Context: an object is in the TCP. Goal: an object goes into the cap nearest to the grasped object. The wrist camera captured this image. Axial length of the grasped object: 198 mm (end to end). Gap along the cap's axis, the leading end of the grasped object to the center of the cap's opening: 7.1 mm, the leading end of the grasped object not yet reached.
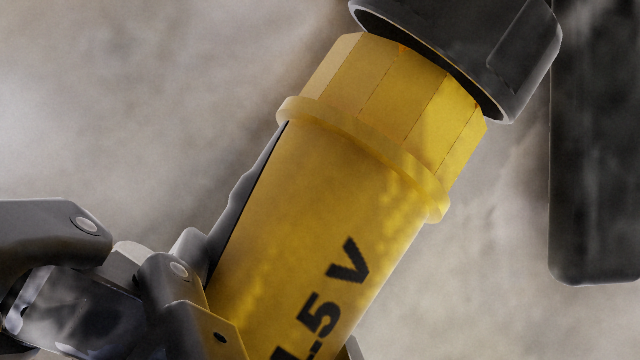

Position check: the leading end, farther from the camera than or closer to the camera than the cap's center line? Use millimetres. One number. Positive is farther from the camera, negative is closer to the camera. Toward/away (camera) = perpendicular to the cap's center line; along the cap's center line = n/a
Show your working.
Leading end at [409, 88], cap at [427, 65]
Gap along the axis ≈ 7.1 mm
Pushed straight in, it lands at [425, 67]
Its miss has a component of 2.2 px farther from the camera
Scale that way ≈ 0.58 px/mm
Offset = 2.2 / 0.58 = 3.8 mm
Answer: 3.8
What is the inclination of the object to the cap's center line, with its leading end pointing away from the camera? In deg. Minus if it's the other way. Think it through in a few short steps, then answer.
If it were straight, the object would be seen about 84° from end-on
It's seen about 69° from end-on
Its tail end leans 84 - 69 = 15° closer to the camera, so its leading end points farther from the camera
Answer: 15
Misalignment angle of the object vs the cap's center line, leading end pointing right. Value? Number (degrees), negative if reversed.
-3
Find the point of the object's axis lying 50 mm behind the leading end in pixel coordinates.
[305, 247]
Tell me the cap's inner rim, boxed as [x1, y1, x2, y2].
[354, 8, 504, 120]
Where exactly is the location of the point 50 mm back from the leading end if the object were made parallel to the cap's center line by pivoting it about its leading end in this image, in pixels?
[297, 239]
